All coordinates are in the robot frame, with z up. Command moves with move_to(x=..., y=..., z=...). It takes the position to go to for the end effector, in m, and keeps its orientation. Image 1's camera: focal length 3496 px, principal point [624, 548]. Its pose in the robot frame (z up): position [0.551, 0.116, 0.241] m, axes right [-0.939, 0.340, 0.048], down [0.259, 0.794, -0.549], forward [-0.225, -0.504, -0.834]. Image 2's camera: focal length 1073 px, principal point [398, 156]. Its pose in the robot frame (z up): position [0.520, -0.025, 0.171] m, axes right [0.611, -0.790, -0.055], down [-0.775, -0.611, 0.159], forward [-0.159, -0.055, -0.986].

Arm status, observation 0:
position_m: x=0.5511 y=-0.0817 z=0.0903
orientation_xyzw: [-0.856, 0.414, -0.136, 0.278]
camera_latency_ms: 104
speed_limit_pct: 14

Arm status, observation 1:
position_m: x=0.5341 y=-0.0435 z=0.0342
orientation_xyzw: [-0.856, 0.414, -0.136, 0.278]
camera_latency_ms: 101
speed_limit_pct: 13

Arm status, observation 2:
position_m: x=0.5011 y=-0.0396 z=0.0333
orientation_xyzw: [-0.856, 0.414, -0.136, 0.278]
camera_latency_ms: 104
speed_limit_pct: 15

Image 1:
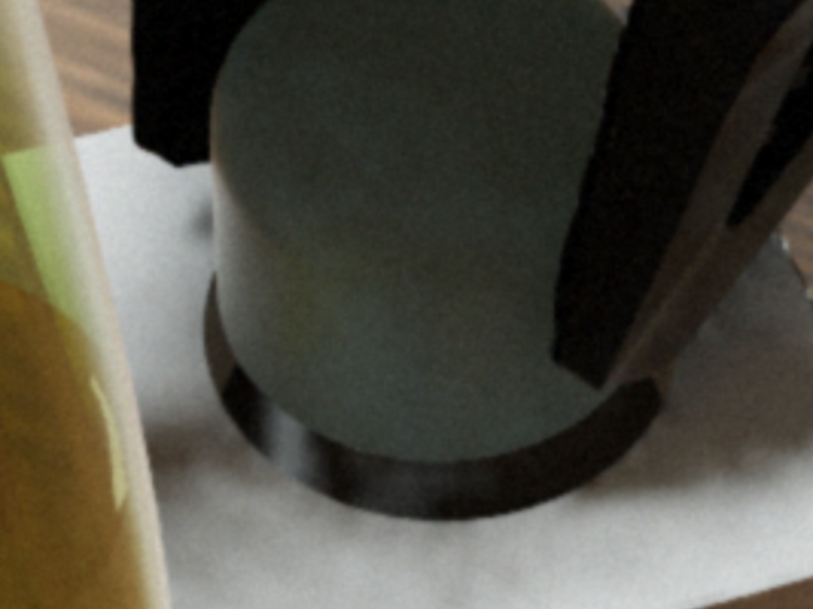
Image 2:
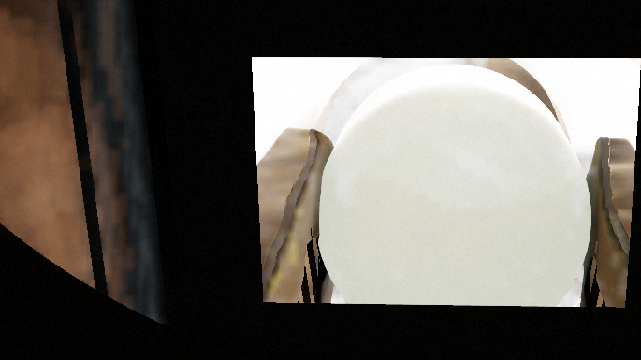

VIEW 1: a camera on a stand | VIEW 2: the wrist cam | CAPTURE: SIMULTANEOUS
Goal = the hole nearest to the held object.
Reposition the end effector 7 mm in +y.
move_to(x=0.5011, y=-0.0326, z=0.0333)

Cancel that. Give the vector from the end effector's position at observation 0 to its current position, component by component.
x=-0.0500 y=0.0421 z=-0.0570
